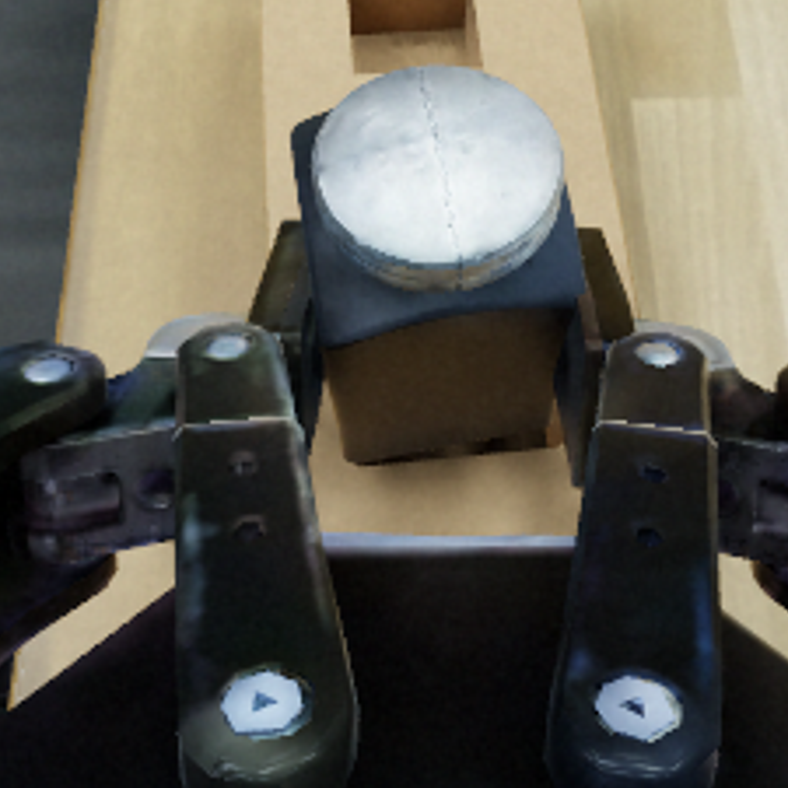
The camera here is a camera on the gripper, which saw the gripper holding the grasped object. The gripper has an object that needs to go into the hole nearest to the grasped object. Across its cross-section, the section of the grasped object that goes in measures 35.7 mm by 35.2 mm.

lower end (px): (431, 349)
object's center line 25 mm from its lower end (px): (435, 290)
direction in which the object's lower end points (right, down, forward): [-0.07, 0.49, 0.87]
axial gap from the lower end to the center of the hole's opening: 0.1 cm
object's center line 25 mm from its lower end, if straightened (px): (434, 292)
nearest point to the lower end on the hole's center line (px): (448, 352)
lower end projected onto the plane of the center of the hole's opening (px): (431, 351)
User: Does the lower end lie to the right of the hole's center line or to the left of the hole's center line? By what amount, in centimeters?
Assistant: left, 0.3 cm
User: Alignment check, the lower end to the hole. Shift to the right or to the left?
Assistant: right
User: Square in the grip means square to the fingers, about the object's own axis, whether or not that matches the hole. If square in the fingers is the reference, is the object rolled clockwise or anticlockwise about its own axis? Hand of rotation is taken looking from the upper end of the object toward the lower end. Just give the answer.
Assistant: anticlockwise
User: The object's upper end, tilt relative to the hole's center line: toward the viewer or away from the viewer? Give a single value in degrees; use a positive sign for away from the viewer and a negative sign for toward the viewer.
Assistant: +1
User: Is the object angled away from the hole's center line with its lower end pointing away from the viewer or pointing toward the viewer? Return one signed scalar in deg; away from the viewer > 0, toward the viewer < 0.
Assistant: -1
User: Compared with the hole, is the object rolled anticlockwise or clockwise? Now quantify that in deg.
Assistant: anticlockwise, 5 deg
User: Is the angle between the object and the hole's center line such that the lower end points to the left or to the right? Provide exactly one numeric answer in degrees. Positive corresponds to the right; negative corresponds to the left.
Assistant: 0
